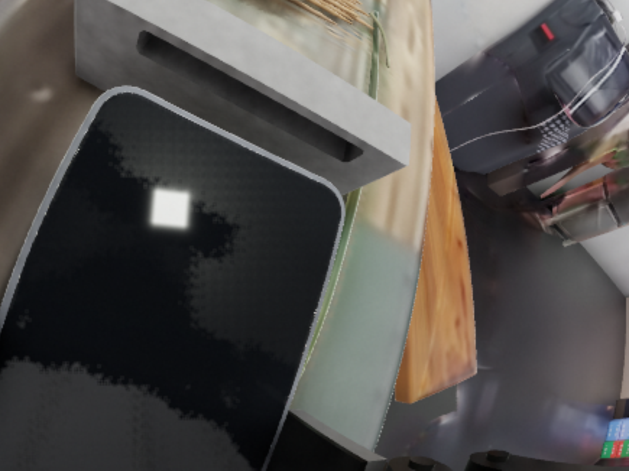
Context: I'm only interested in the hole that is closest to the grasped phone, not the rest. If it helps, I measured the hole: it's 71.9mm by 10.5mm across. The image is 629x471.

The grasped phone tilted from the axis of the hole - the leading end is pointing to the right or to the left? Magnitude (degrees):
0°

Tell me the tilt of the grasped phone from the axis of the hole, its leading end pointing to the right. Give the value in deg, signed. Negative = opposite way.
0

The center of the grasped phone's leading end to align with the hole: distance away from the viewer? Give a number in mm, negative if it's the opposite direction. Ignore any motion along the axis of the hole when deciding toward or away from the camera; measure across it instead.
-0.1

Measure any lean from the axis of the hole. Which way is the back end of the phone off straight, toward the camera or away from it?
Away from the camera, by 6°.

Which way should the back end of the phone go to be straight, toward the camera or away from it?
Toward the camera, by 6°.
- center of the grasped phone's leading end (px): (236,140)
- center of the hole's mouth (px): (252,101)
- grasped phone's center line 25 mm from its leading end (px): (200,232)
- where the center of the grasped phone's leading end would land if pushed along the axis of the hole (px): (251,101)
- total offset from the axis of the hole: 0.3 mm
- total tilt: 6°
